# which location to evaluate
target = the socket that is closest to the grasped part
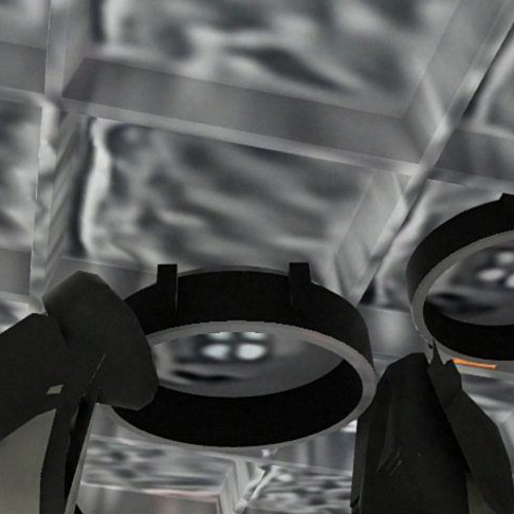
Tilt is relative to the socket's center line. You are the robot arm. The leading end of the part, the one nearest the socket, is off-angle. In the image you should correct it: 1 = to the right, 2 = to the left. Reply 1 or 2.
1
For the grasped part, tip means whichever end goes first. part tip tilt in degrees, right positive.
-2
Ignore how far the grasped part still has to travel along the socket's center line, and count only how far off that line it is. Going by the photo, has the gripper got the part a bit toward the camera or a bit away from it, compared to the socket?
A bit toward the camera, 3 mm.
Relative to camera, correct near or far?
Far
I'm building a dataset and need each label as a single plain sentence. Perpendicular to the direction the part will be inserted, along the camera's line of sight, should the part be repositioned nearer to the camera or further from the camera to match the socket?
It should be repositioned further from the camera.
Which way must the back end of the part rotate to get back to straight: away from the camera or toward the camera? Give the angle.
Toward the camera, 6°
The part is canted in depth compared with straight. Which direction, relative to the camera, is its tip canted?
Toward the camera
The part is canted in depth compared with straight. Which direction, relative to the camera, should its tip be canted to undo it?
Away from the camera
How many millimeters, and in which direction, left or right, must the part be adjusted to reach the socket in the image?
5 mm, left
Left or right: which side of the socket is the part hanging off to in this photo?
right
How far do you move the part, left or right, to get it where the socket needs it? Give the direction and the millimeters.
5 mm left
